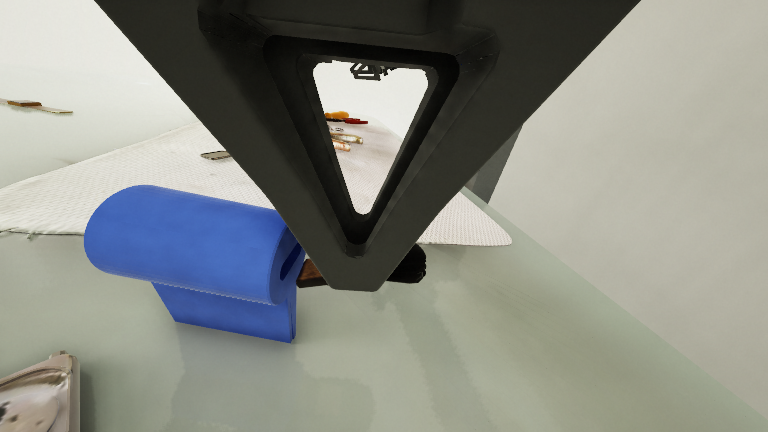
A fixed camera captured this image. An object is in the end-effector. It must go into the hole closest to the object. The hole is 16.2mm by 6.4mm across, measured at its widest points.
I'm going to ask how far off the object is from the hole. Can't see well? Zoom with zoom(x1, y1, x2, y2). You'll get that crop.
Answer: zoom(250, 170, 490, 410)
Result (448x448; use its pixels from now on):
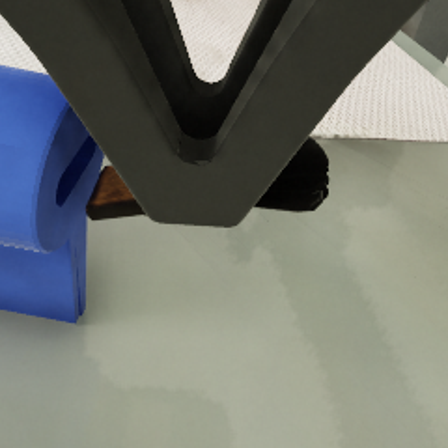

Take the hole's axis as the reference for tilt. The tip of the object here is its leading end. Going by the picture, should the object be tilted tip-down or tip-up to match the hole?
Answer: tip-up

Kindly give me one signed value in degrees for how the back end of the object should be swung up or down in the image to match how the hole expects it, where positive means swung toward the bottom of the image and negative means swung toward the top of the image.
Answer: +17°

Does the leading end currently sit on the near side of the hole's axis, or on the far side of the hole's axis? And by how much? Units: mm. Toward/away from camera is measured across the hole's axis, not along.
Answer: 3.0 mm to the far side

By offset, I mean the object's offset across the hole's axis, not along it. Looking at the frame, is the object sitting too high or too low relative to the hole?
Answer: Too low

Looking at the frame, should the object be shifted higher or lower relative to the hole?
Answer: Higher

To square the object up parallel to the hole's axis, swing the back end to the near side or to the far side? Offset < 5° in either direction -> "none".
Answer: far side

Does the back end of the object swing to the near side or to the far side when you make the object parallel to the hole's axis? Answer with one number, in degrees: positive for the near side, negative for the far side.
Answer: -8
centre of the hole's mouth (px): (78, 165)
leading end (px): (95, 192)
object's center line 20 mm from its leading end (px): (208, 178)
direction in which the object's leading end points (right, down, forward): [-0.99, 0.13, 0.03]
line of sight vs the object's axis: 68°
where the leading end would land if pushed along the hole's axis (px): (77, 188)
